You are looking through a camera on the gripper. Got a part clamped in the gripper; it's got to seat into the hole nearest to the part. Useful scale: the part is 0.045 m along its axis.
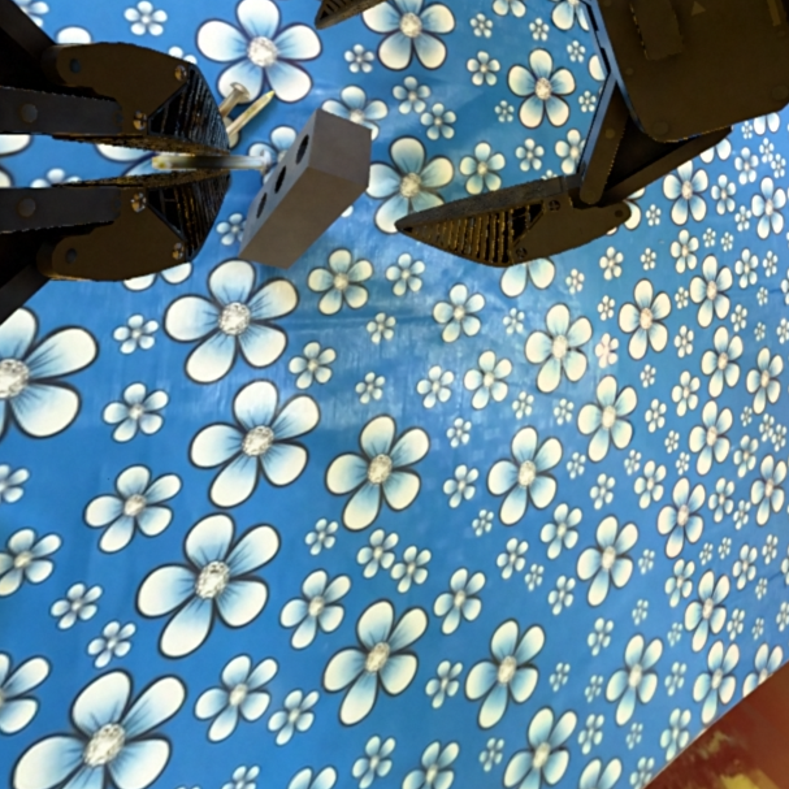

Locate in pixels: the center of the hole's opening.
(280, 179)
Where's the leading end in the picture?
(270, 162)
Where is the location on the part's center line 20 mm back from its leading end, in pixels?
(221, 162)
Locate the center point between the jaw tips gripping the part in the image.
(219, 162)
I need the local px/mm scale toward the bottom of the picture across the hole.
2.3
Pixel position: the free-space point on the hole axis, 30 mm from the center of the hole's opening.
(209, 157)
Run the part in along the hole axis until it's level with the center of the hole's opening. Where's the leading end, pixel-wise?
(284, 167)
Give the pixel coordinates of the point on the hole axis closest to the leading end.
(266, 175)
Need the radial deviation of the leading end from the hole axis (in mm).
5.7
